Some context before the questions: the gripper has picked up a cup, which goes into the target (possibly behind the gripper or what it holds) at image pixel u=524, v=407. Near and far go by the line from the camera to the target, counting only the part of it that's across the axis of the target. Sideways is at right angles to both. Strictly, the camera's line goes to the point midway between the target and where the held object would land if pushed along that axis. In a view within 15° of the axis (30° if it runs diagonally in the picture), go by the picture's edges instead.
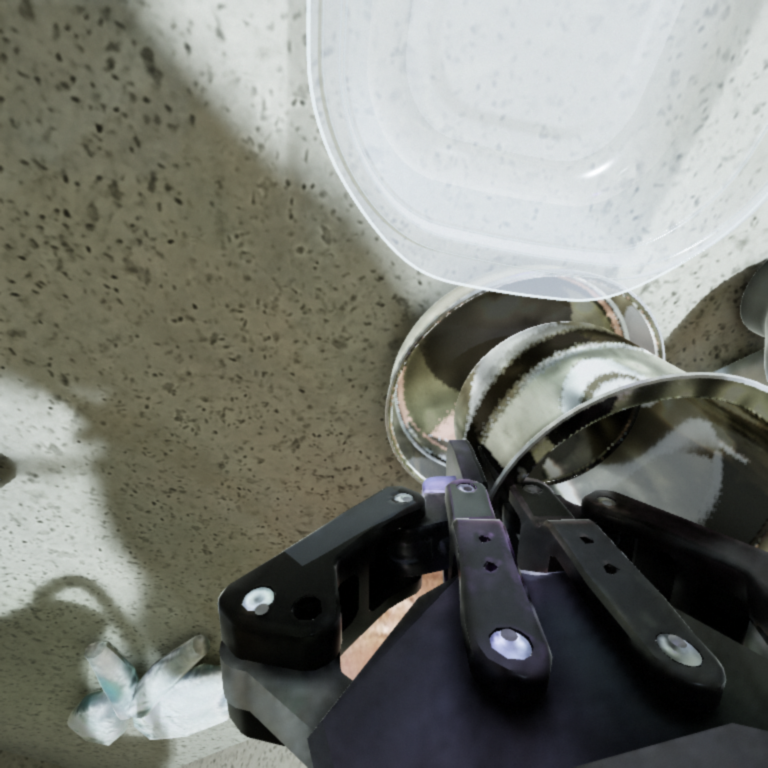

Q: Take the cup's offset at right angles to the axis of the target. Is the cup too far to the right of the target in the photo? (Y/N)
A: Y

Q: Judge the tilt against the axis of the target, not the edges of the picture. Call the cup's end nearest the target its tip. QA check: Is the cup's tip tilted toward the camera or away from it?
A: The tip is tilted 8° away from the camera.

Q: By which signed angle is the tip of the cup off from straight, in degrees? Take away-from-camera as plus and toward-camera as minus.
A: +8°

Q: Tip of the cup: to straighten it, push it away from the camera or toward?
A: Toward
